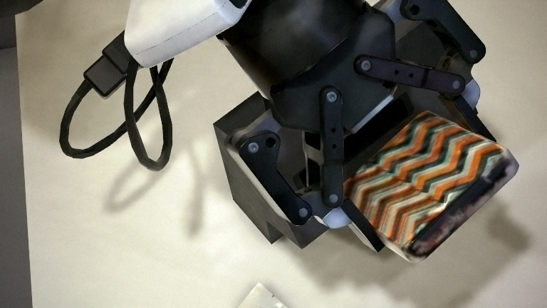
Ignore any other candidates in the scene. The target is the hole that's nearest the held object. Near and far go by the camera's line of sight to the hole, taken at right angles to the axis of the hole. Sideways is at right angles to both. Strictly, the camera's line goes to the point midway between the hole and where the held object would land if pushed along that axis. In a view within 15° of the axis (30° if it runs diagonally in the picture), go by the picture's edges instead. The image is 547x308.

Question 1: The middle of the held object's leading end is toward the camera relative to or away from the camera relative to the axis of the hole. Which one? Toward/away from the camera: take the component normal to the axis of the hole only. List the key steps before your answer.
Leading end at [381, 161], hole at [354, 144]
Gap along the axis ≈ 32.7 mm
Pushed straight in, it lands at [352, 141]
Its miss has a component of 2.9 px toward the camera
Scale that way ≈ 1.26 px/mm
Offset = 2.9 / 1.26 = 2.3 mm
So: Toward
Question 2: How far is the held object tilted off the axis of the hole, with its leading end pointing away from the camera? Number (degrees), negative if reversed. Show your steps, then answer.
Leading end at [381, 161]
50 mm back along its center line: [418, 182]
If it were straight, that would be at [429, 193]
The difference has a component of 13.6 px toward the camera
At about 1.3 px/mm, that's 13.6 / 1.3 = 10.5 mm
Its tail end leans asin(10.5 / 50) = 12° that way, so its leading end points away from the camera
So: 12
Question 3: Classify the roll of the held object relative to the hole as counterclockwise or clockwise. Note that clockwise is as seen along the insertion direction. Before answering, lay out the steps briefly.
Across its leading end, its midline runs from [335, 203] to [427, 119]
Matched to the hole, that would run from [331, 197] to [431, 125]
So it's rolled about 7° counterclockwise
So: Counterclockwise
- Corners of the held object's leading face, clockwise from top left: [328, 194], [421, 110], [433, 127], [342, 211]
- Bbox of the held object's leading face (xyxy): [328, 110, 433, 211]
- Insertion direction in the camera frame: [-0.49, -0.36, 0.79]
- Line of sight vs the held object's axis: 29 degrees
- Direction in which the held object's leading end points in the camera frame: [-0.36, -0.24, 0.90]
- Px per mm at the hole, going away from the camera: 1.3
